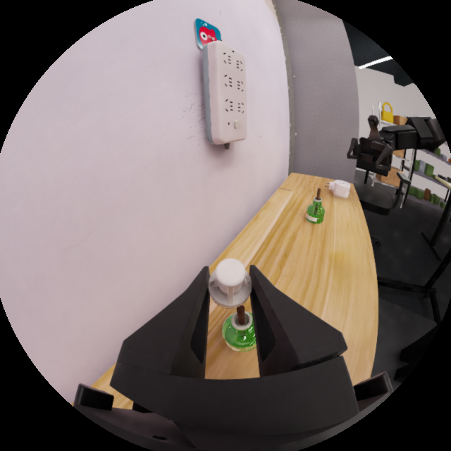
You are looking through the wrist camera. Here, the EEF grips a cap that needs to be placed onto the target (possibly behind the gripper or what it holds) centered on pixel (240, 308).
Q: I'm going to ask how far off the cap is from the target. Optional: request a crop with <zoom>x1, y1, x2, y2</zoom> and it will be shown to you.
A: <zoom>180, 230, 280, 330</zoom>
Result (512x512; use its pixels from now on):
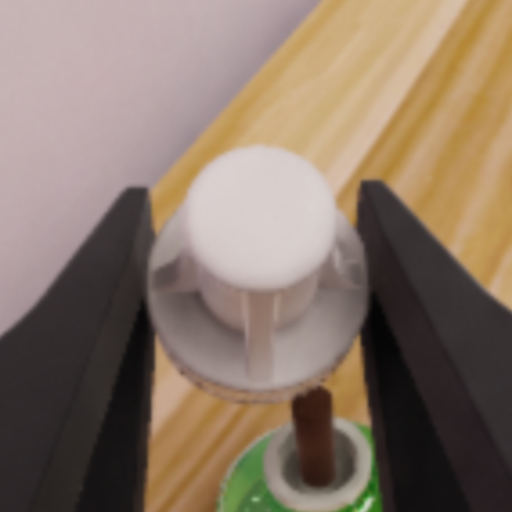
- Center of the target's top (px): (311, 400)
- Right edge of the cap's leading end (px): (360, 288)
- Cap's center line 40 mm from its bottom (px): (260, 216)
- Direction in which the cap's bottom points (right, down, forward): [0.02, 0.56, 0.83]
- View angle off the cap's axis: 12.1°
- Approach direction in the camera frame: [0.11, 0.83, 0.55]
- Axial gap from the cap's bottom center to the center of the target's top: 3.12 cm
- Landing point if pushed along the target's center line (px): (274, 402)
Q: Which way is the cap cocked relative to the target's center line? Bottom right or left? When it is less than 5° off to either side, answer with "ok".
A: ok
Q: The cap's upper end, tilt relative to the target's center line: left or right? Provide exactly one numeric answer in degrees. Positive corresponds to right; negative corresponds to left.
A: 3.4
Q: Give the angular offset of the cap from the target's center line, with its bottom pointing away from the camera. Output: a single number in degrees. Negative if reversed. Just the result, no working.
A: 22.6
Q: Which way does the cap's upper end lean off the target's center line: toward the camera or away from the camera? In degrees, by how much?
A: Toward, 22.6°
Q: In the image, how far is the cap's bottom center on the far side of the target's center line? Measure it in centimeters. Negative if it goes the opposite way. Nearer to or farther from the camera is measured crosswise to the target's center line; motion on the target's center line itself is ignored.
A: 0.08
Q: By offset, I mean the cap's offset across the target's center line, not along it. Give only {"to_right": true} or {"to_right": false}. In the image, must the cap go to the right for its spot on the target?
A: {"to_right": true}
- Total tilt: 22.9°
